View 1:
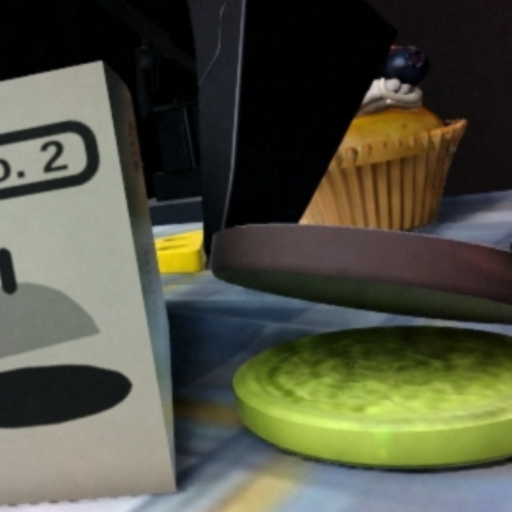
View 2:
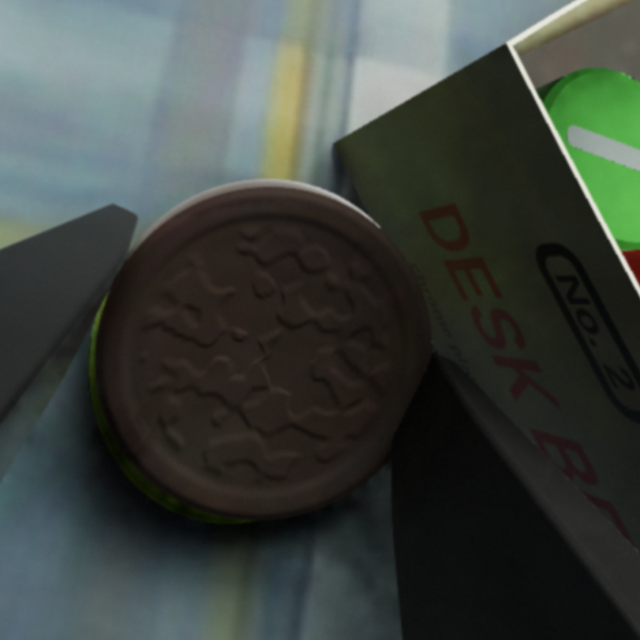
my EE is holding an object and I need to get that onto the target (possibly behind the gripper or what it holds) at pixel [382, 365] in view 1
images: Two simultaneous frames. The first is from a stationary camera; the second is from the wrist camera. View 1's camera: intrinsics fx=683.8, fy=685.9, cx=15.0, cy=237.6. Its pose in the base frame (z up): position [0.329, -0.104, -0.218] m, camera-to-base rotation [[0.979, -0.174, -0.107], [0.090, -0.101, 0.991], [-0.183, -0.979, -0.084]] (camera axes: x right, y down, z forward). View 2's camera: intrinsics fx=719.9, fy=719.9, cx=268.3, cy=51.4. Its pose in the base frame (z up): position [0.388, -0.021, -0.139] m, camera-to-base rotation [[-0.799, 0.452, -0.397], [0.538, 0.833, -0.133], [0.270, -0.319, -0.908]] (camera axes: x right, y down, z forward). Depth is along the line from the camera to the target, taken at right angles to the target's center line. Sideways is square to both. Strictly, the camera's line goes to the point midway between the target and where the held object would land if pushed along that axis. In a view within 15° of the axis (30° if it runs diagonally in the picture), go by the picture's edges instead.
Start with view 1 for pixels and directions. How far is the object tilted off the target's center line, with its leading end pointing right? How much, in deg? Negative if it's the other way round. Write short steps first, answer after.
Leading end at (364, 297)
10 mm back along its center line: (372, 230)
If it were straight, that would be at (354, 230)
The difference has a component of 18.3 px right
At about 7.66 px/mm, that's 18.3 / 7.66 = 2.4 mm
Its tail end leans asin(2.4 / 10) = 14° that way, so its leading end points left
So: -14
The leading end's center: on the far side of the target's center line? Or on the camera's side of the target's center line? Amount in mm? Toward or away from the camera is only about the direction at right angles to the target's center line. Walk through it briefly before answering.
View 1: leading end at (364, 297), target at (382, 365)
View 2: leading end at (263, 335), target at (241, 353)
Let g be the gap along the axis, d the offset away from view 1's camera, and s the offset to the right in view 1
s ≈ -1.2 mm
In view 1 it looks 9.7 mm out along the axis: 0.95 g + 0.32 d = 9.7
In view 2 it looks -3.0 mm across the axis (down is positive): 0.89 d + 0.46 s = -3.0
Solving: g = 11.1 mm, d = -2.8 mm
So: 2.8 mm to the camera's side
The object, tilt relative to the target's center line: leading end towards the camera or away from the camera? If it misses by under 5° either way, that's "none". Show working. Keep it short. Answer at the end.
If it were straight, the object would be seen about 77° from end-on
It's seen about 96° from end-on
Its tail end leans 96 - 77 = 19° away from the camera, so its leading end points towards the camera
So: Towards
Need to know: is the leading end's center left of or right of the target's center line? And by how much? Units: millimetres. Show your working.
Leading end at (364, 297), target at (382, 365)
Gap along the axis ≈ 11.1 mm
Pushed straight on, it lands at (374, 371)
Its miss has a component of 8.8 px left
Scale that way ≈ 7.55 px/mm
Offset = 8.8 / 7.55 = 1.2 mm
So: 1.2 mm left
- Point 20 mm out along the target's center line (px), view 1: (364, 234)
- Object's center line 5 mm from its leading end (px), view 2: (266, 352)
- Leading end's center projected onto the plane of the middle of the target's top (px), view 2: (244, 333)
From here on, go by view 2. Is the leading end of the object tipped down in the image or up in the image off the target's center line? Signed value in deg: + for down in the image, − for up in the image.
-22
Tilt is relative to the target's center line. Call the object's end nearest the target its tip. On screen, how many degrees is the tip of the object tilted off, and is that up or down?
22°, up
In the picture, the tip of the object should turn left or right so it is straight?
left
